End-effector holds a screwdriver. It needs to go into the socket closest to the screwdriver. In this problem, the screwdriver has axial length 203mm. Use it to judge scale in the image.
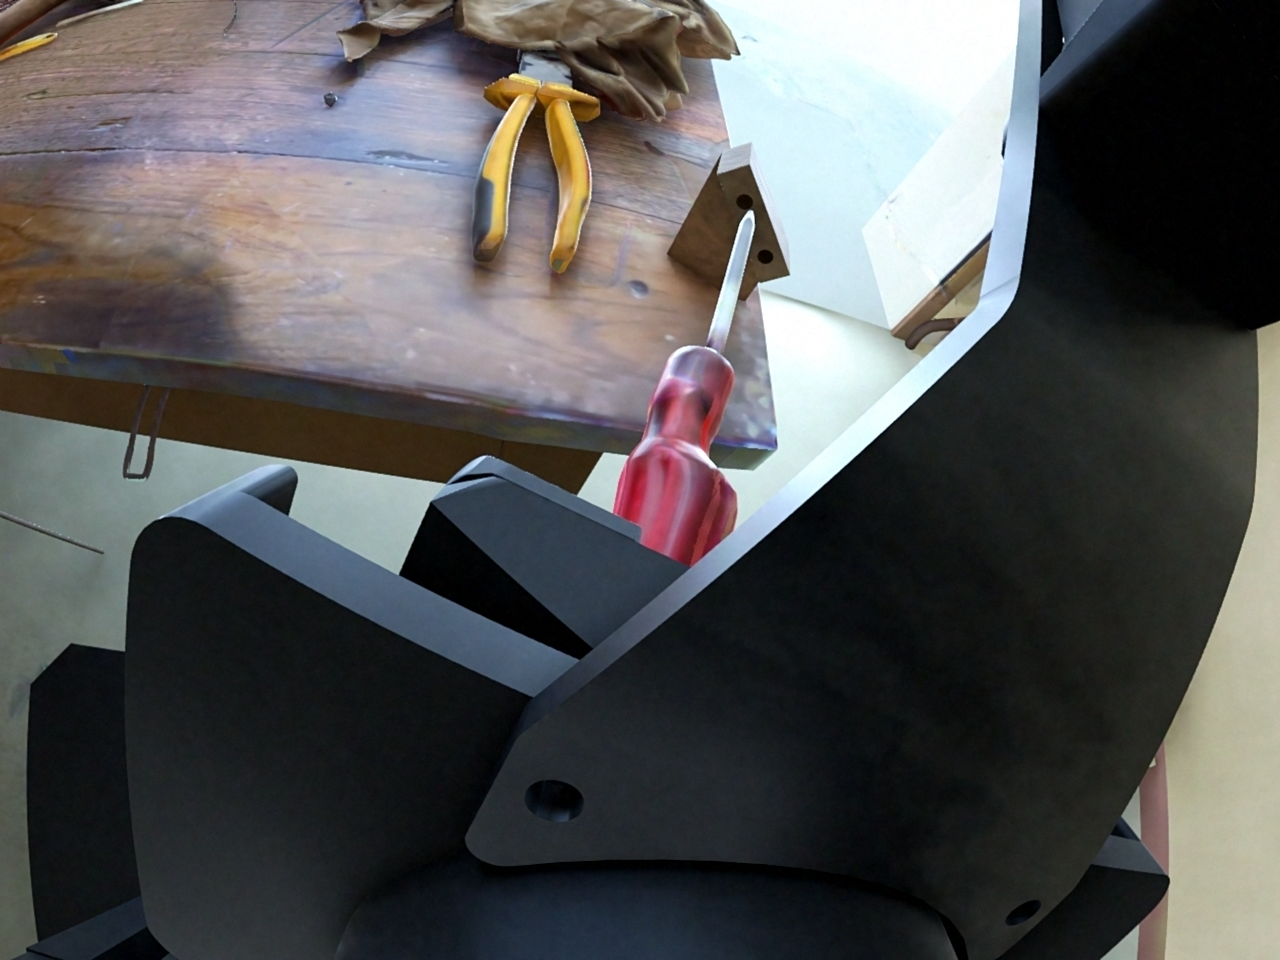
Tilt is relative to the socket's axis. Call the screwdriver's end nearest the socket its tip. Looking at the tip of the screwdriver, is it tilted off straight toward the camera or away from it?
Toward

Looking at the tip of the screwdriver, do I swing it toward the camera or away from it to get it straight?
Away

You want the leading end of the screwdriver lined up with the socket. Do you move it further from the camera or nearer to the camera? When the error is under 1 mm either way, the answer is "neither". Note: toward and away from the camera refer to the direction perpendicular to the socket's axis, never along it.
Nearer

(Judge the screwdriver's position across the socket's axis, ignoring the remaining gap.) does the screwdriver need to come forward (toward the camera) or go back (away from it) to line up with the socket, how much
forward, 2.6 mm

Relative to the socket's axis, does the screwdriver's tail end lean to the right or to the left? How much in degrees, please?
6° left

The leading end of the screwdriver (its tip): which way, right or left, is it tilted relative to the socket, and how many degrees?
Right, 6°
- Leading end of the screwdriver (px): (750, 212)
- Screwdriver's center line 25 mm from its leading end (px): (741, 242)
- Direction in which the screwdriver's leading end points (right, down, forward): [0.27, -0.77, 0.59]
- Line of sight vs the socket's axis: 19°
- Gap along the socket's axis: 4.7 mm
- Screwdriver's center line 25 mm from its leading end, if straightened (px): (749, 235)
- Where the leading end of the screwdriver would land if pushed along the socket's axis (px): (751, 208)
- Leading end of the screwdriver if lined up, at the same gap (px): (744, 205)
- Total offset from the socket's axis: 3.8 mm
